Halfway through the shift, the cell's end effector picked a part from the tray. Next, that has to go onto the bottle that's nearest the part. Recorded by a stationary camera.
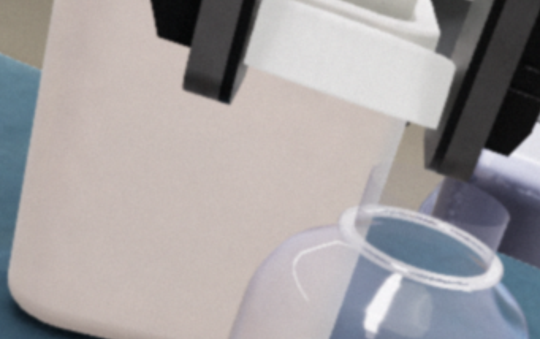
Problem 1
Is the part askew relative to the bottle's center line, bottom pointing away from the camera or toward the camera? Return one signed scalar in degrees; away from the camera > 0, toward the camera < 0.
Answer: -12.4

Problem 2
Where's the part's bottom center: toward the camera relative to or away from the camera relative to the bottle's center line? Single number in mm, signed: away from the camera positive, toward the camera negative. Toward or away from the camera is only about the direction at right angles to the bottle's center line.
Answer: -9.9

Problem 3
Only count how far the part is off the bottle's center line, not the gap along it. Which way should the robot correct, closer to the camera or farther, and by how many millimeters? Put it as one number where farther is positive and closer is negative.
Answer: +9.9 mm

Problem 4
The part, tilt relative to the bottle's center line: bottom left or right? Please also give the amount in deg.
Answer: right, 0.7°
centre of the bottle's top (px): [423, 242]
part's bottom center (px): [341, 96]
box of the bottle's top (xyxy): [338, 203, 505, 284]
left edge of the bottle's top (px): [339, 214]
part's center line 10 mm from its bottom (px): [361, 35]
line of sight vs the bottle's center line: 69.9°
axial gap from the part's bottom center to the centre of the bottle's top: 22.5 mm
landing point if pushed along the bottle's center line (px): [302, 223]
